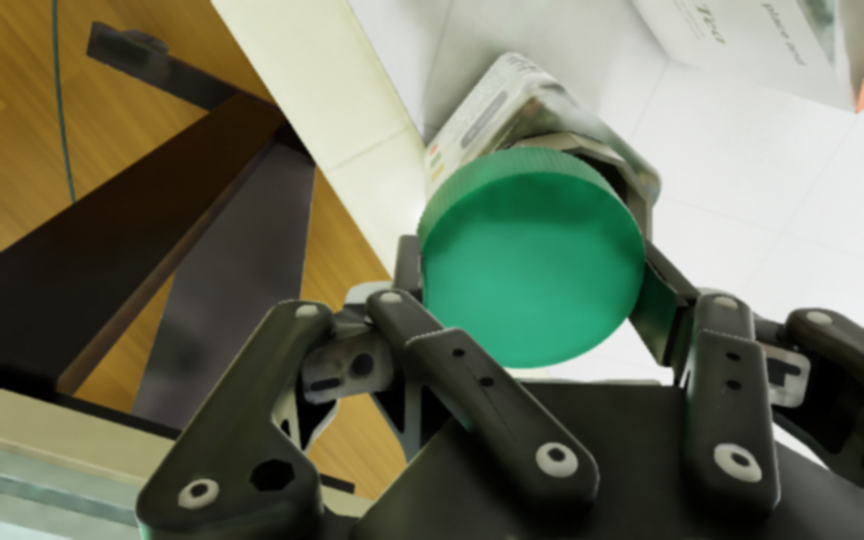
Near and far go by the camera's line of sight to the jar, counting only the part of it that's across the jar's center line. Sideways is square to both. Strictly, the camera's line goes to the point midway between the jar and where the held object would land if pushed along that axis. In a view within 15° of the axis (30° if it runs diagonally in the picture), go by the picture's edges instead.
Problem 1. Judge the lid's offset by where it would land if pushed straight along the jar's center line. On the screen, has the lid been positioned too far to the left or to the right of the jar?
It has been positioned too far to the left.
